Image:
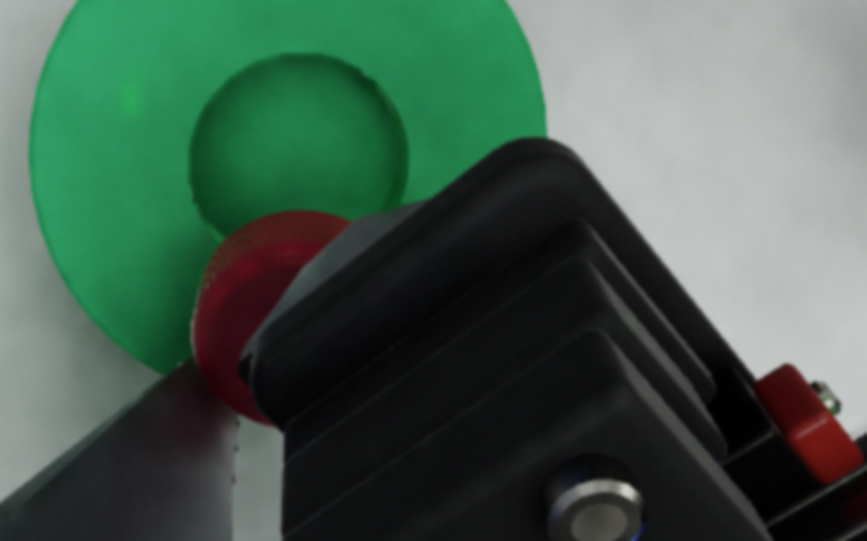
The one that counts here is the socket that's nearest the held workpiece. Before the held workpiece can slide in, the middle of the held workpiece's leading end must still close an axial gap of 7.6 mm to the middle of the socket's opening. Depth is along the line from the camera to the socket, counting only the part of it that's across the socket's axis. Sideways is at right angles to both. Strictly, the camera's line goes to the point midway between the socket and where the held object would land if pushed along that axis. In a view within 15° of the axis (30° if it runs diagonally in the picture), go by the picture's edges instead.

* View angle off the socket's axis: 15°
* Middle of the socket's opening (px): (300, 166)
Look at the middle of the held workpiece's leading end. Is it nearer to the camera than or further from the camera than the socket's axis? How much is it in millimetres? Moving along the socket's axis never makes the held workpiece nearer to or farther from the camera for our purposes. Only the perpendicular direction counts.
16.5 mm further
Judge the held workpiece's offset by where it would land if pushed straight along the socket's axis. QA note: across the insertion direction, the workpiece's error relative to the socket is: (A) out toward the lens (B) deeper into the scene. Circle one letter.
B
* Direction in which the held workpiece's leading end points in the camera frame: [0.00, -0.46, 0.89]
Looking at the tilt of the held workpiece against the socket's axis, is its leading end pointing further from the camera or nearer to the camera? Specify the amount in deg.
4° nearer
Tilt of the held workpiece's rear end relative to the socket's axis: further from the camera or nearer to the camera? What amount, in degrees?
4° further
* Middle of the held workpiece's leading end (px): (302, 305)
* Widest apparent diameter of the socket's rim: 224 px
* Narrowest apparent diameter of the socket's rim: 217 px
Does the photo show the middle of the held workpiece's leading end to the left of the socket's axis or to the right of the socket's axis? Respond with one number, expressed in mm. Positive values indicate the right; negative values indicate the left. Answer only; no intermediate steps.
-10.1
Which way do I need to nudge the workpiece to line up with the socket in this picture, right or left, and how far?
Right, 10.1 mm
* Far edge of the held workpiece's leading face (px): (350, 382)
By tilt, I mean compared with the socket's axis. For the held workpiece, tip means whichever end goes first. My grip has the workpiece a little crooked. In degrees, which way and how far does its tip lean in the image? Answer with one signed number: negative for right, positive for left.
-14°
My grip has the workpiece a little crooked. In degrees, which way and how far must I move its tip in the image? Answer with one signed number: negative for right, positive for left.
14°
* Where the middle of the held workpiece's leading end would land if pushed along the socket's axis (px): (294, 289)
